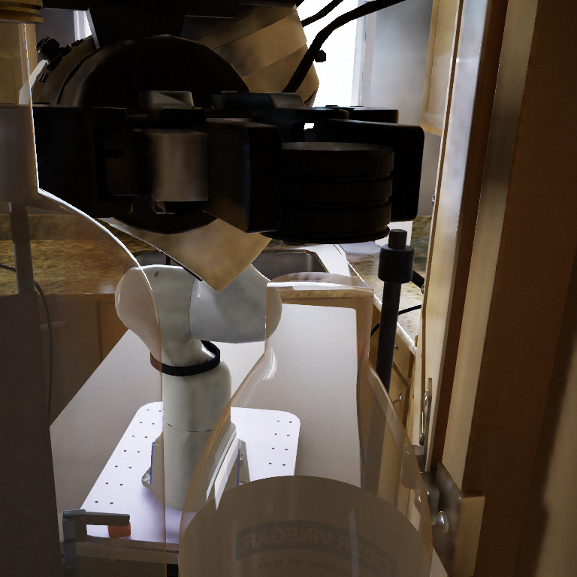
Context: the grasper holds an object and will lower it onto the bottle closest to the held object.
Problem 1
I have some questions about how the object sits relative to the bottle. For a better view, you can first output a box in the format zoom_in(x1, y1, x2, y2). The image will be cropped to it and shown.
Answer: zoom_in(190, 60, 490, 360)
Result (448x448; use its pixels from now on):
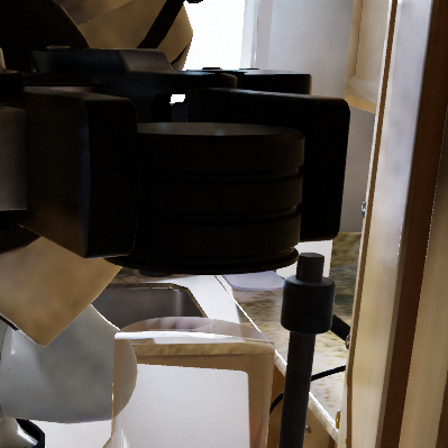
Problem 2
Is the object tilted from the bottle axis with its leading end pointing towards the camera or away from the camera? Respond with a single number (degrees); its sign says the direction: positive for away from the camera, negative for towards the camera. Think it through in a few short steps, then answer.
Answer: If it were straight, the object would be seen about 75° from end-on
It's seen about 79° from end-on
Its back end leans 79 - 75 = 4° away from the camera, so its leading end points towards the camera
=> -4
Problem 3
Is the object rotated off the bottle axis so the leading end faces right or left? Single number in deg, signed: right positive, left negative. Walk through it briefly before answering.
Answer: Leading end at (198, 255)
10 mm back along its center line: (200, 189)
If it were straight, that would be at (202, 190)
The difference has a component of 2.4 px left
At about 6.77 px/mm, that's 2.4 / 6.77 = 0.4 mm
Its back end leans asin(0.4 / 10) = 2° that way, so its leading end points right
=> 2
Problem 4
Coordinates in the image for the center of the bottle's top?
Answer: (194, 341)
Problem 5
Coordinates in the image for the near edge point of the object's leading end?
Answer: (197, 276)
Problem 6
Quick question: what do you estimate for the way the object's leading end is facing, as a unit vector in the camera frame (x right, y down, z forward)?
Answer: [-0.01, 0.96, 0.27]
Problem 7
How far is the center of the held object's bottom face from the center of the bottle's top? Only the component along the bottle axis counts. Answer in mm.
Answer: 13.8 mm
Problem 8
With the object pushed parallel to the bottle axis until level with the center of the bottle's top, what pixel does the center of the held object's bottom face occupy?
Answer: (193, 341)
